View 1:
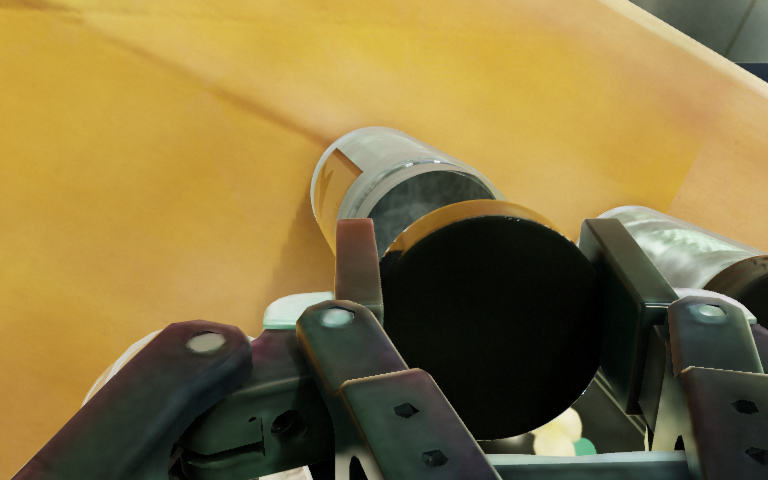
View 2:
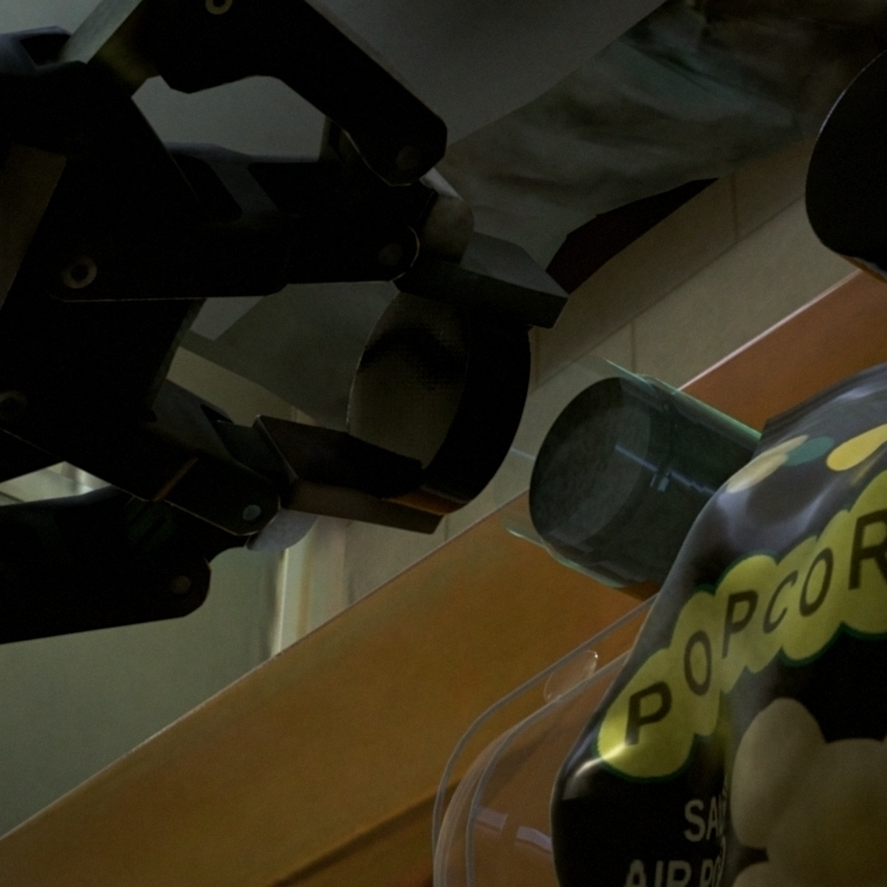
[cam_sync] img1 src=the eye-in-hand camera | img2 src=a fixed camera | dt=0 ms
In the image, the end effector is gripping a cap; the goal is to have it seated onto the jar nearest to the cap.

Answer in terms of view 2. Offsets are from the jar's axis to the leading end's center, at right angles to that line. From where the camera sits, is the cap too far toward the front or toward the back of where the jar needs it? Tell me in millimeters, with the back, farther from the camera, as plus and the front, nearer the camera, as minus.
-4.5 mm
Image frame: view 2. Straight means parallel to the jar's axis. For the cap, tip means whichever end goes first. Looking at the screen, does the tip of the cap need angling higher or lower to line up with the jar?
Lower
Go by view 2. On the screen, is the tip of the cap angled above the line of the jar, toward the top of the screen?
Yes
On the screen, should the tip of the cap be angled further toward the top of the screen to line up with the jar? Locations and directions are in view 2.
No
